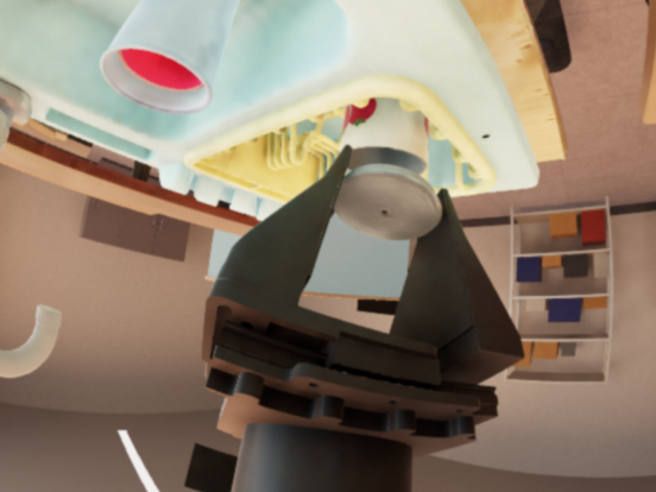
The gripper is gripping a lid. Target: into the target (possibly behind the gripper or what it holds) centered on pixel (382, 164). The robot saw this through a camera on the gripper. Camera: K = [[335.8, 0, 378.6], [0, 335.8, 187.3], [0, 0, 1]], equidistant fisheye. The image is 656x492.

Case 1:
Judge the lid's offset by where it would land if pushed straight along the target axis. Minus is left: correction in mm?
-4 mm
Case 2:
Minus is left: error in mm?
4 mm
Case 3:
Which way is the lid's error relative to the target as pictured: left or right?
Right
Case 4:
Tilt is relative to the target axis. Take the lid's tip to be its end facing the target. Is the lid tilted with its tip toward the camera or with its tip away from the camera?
It's tilted 22° with its tip away from the camera.
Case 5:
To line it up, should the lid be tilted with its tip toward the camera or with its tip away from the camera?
Tilt it 22° with its tip toward the camera.
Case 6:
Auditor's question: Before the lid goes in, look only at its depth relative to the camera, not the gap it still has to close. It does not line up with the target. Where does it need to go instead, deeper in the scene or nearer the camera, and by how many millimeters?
Deeper in the scene, 20 mm
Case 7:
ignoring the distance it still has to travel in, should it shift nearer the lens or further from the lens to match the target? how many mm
further from the lens, 20 mm
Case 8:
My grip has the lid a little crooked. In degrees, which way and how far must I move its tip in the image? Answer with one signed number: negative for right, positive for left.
6°
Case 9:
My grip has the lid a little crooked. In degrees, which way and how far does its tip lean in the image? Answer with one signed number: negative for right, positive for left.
-6°
